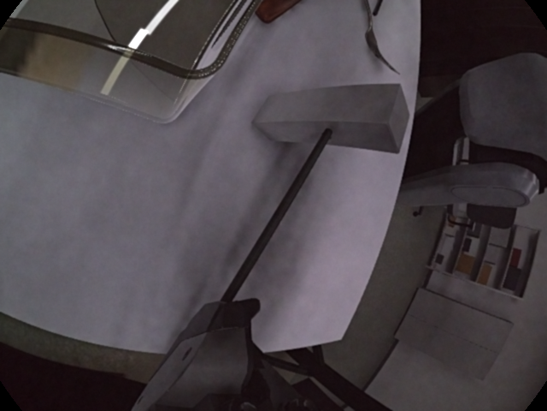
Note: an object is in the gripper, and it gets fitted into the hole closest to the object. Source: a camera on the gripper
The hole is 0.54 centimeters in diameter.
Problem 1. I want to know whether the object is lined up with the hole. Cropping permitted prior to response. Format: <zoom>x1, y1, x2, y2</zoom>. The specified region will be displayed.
<zoom>280, 90, 380, 190</zoom>
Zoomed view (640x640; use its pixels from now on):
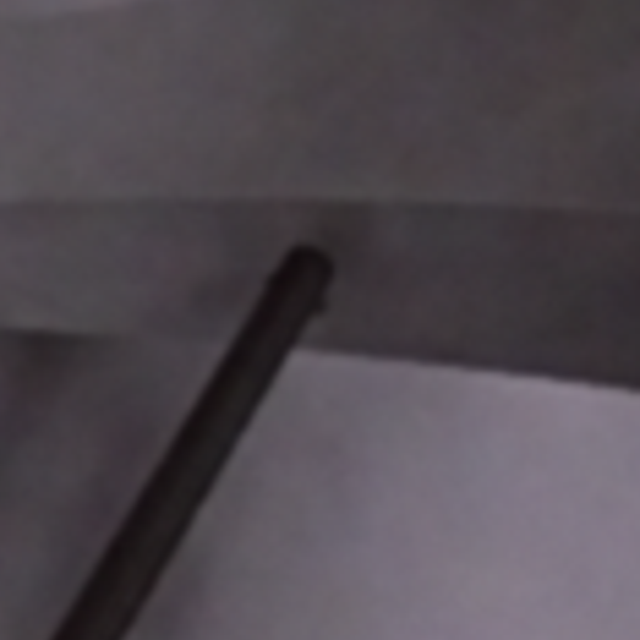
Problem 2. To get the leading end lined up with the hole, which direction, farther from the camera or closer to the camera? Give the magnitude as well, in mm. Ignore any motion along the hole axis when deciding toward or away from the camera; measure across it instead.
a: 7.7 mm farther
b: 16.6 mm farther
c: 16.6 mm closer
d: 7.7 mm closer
a
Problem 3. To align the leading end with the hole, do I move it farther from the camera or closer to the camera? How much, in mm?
7.7 mm farther
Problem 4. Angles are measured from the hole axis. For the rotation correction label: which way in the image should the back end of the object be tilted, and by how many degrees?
Right, 4°
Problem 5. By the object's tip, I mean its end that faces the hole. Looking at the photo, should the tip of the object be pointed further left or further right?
It should be pointed further left.
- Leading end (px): (316, 254)
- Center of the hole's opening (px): (295, 294)
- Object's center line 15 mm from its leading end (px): (222, 412)
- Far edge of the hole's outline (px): (288, 308)
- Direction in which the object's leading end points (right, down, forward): [0.52, -0.85, 0.11]
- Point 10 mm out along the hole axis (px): (244, 396)
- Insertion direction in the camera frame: [0.46, -0.88, 0.11]
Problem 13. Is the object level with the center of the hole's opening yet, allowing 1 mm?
Yes
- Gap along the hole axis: 0.3 mm
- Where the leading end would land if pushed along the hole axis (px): (318, 250)
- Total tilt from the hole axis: 4 degrees
